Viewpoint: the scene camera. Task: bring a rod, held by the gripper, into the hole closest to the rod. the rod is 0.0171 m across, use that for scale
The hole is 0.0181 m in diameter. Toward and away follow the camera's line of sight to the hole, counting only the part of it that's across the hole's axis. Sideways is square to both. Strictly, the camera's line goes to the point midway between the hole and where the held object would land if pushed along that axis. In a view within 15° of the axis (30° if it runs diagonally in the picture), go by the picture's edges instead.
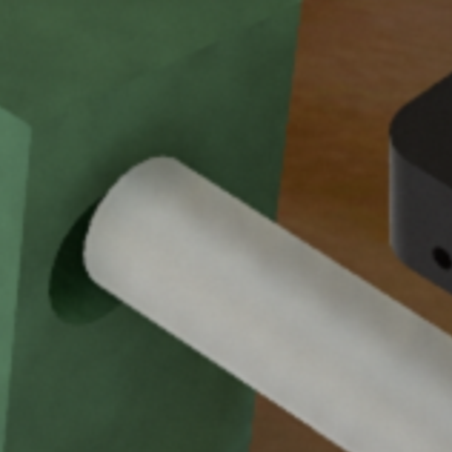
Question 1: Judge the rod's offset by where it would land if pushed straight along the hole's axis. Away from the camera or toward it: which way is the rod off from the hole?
toward
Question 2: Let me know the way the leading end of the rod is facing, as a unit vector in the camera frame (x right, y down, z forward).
[-0.69, -0.44, 0.58]
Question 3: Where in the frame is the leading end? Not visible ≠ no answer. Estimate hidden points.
(136, 221)
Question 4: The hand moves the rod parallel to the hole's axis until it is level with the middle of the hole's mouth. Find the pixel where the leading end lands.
(111, 206)
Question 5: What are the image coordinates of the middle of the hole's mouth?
(104, 256)
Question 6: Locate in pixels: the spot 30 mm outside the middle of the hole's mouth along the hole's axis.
(288, 372)
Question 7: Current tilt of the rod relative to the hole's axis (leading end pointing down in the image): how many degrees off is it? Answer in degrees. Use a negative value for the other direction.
-1
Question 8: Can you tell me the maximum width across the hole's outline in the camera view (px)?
155
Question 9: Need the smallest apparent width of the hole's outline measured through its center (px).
86
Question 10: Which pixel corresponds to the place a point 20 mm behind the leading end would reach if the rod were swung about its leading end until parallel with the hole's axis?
(260, 298)
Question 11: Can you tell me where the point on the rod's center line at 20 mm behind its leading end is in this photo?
(259, 302)
